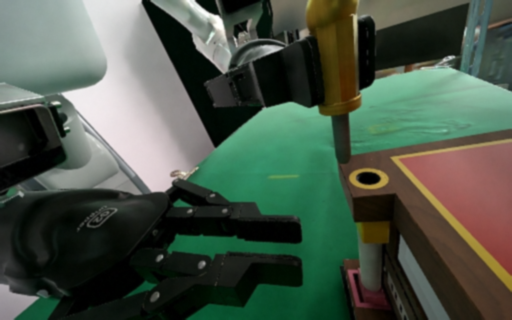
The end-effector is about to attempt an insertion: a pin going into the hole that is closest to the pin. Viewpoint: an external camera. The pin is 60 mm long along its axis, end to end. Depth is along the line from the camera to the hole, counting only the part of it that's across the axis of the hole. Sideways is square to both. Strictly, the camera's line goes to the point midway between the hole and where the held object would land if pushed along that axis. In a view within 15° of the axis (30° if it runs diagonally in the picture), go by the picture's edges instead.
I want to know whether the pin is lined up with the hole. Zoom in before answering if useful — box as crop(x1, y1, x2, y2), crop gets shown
crop(270, 110, 380, 220)
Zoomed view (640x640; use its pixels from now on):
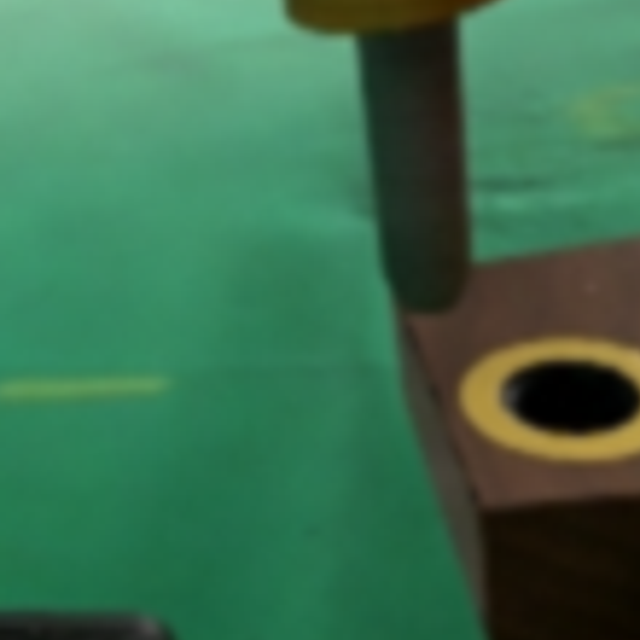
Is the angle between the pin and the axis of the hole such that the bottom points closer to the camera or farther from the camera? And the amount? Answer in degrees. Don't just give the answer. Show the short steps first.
If it were straight, the pin would be seen about 56° from end-on
It's seen about 55° from end-on
Its top leans 56 - 55 = 1° closer to the camera, so its bottom points farther from the camera
Final answer: farther, 1°
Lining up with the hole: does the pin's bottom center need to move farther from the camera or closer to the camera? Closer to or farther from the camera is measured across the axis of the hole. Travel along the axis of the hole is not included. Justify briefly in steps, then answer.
Bottom at x=429, y=301, hole at x=569, y=395
Gap along the axis ≈ 4.6 mm
Pushed straight in, it lands at x=434, y=350
Its miss has a component of 46.3 px farther from the camera
Scale that way ≈ 8.4 px/mm
Offset = 46.3 / 8.4 = 5.5 mm
Final answer: closer
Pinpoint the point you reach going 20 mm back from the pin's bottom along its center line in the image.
x=407, y=50
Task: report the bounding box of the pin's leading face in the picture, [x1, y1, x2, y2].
[392, 282, 467, 321]
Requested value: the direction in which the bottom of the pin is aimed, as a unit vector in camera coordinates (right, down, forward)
[0.32, 0.82, 0.47]
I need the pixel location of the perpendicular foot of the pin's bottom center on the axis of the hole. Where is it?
x=567, y=340
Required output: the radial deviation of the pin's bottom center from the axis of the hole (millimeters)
9.9 mm
